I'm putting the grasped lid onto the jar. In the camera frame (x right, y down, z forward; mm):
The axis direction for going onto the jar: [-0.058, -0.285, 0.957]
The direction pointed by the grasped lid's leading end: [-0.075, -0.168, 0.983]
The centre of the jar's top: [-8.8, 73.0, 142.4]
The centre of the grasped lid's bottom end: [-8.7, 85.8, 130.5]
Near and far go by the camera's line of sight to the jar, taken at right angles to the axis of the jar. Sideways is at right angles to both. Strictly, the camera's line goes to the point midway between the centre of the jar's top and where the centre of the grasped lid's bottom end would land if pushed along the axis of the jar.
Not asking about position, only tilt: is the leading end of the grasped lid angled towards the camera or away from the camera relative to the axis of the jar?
Away
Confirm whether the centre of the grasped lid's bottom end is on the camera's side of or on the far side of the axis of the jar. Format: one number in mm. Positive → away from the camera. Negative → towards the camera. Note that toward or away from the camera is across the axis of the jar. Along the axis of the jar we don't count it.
8.9
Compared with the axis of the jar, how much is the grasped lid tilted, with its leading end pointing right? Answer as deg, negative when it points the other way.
-1
